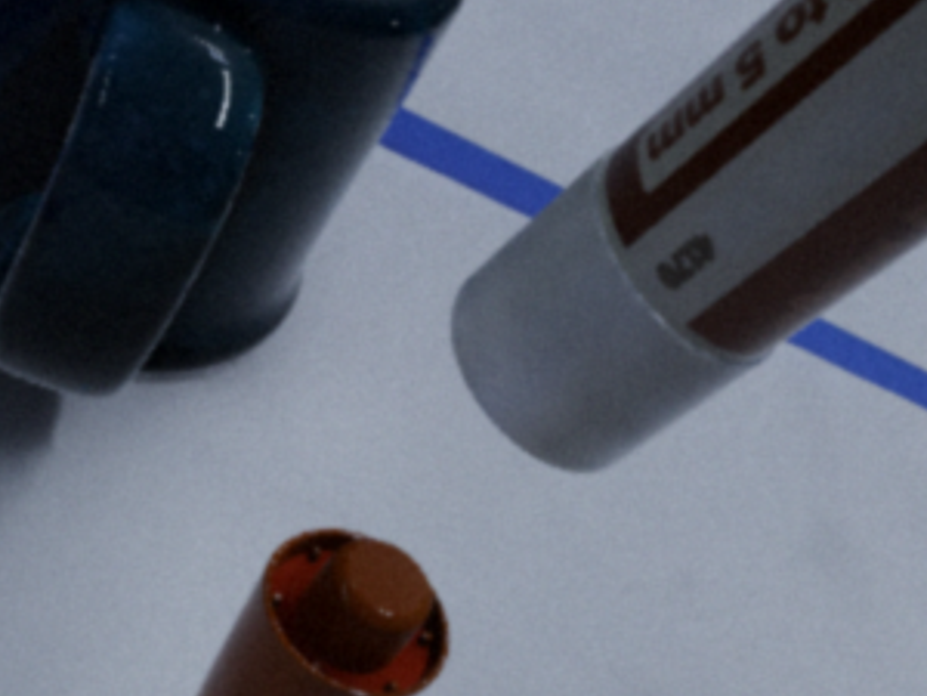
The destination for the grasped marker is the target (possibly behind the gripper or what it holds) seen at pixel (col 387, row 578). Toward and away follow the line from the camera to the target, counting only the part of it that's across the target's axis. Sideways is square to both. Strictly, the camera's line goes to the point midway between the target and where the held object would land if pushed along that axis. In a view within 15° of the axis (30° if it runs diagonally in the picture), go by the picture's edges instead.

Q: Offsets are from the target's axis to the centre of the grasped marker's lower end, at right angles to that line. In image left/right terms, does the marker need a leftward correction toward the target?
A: No
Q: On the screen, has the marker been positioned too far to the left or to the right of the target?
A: It has been positioned too far to the left.
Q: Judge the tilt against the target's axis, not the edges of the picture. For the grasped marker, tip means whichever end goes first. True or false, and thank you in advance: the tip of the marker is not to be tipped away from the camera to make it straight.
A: True
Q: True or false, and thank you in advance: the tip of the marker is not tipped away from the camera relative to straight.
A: False
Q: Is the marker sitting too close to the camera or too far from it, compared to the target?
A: Too close
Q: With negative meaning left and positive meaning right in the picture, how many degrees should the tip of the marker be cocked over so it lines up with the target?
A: 9.0°
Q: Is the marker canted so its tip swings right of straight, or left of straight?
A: Left
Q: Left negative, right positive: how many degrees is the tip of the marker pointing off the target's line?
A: -9.0°
